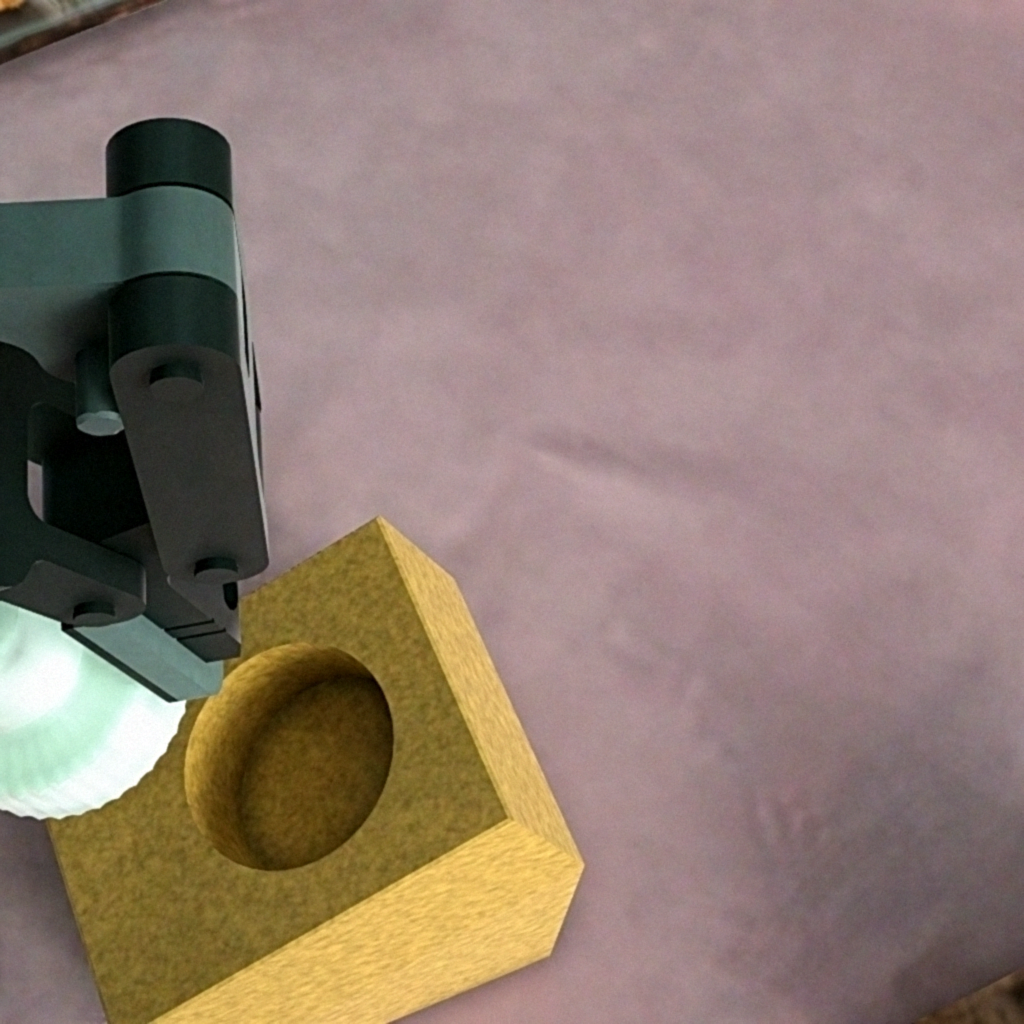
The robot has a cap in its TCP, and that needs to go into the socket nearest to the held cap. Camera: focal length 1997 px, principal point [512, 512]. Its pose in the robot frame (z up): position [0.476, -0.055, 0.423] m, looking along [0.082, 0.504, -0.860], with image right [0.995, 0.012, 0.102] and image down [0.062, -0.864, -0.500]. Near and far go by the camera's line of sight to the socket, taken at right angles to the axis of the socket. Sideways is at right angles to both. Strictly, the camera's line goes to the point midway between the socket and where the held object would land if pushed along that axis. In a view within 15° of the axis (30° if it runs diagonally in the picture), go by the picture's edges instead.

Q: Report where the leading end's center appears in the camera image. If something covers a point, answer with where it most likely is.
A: [68, 686]
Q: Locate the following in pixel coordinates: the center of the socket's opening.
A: [287, 754]
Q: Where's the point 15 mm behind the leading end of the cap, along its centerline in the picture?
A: [18, 657]
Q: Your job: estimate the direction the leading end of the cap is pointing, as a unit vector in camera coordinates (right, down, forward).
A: [0.27, 0.35, 0.90]
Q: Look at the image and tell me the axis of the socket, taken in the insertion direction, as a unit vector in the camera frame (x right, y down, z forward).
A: [0.37, 0.36, 0.85]
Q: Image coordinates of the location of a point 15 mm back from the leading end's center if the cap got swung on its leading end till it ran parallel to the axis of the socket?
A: [8, 655]
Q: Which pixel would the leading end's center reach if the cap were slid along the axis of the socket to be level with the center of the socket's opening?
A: [283, 797]
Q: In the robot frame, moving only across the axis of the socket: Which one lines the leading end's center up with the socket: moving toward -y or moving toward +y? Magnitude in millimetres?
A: +y, 8 mm
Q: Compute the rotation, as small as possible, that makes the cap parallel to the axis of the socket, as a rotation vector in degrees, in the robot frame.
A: [-1, -6, -2]
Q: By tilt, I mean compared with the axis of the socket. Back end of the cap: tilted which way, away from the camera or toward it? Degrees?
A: Toward the camera, 6°
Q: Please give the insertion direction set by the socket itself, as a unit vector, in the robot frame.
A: [0.46, 0.12, -0.88]
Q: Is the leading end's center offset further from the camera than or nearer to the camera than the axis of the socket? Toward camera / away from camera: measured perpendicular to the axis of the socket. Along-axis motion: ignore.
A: nearer
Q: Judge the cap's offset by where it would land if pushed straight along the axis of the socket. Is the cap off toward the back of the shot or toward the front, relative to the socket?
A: Toward the front
